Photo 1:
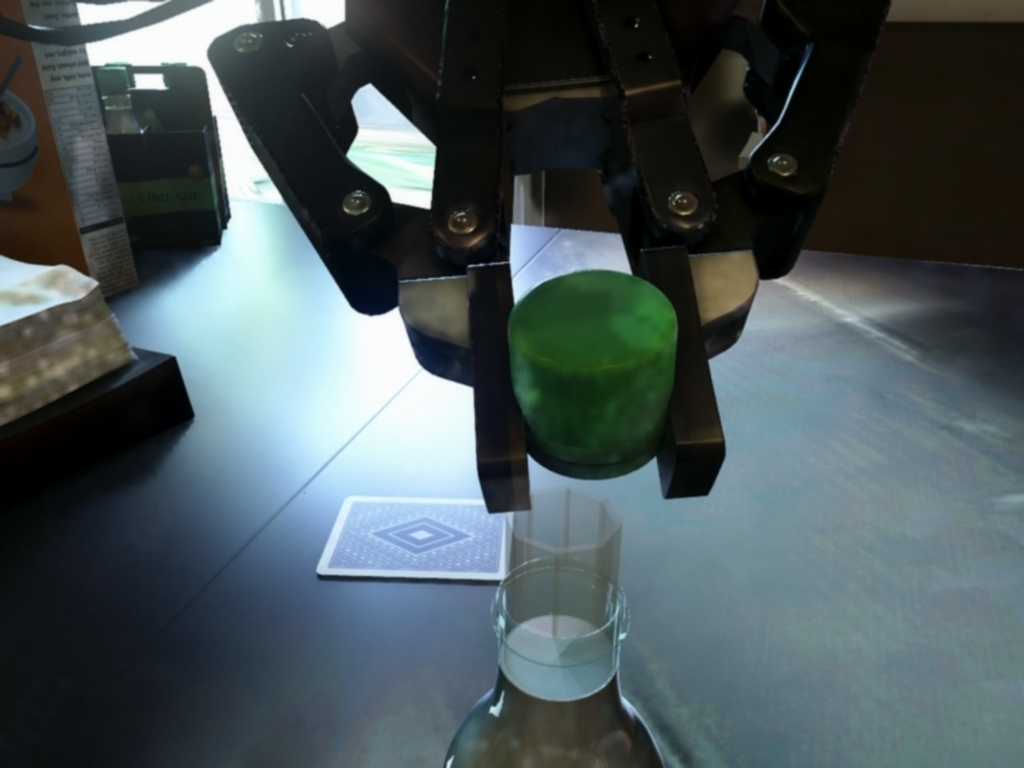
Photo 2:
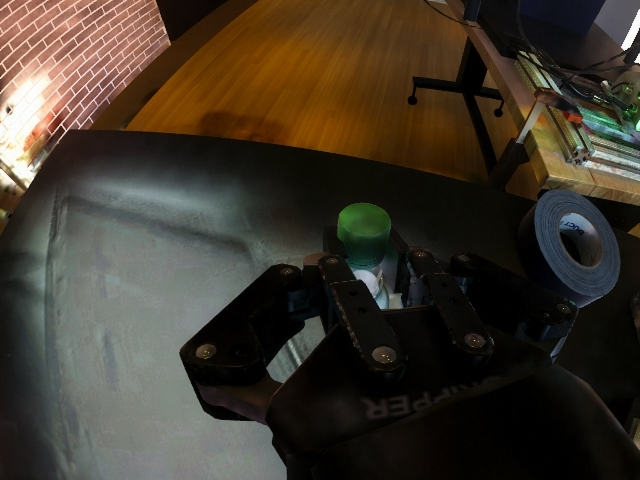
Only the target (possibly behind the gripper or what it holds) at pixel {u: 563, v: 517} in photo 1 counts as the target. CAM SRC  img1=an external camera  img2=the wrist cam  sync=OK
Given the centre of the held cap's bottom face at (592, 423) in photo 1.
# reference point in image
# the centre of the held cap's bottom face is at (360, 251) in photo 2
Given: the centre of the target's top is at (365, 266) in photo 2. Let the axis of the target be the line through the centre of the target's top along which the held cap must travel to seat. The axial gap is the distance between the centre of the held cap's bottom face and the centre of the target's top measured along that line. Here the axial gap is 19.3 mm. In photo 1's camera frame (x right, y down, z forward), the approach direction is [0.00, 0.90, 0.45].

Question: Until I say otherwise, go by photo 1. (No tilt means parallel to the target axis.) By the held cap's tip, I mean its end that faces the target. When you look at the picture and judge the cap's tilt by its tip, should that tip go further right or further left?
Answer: The tip should go further left.

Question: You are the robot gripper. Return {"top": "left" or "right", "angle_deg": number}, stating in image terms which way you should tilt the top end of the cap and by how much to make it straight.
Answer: {"top": "right", "angle_deg": 2}
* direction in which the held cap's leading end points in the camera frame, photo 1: [0.07, 0.73, 0.68]
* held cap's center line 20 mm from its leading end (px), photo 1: (591, 329)

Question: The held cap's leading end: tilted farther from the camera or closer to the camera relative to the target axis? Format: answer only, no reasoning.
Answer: farther

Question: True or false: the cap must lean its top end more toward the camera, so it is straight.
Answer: False
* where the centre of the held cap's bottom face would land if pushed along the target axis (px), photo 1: (587, 519)

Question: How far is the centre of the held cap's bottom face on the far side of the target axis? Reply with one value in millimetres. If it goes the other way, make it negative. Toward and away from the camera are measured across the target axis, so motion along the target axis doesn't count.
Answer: -0.4

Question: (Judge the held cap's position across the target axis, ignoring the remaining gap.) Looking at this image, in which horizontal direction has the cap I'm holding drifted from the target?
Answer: To the right.
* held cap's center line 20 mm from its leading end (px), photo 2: (364, 222)
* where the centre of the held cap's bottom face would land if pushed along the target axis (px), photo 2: (358, 266)
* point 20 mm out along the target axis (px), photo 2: (369, 251)
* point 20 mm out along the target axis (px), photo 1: (566, 417)
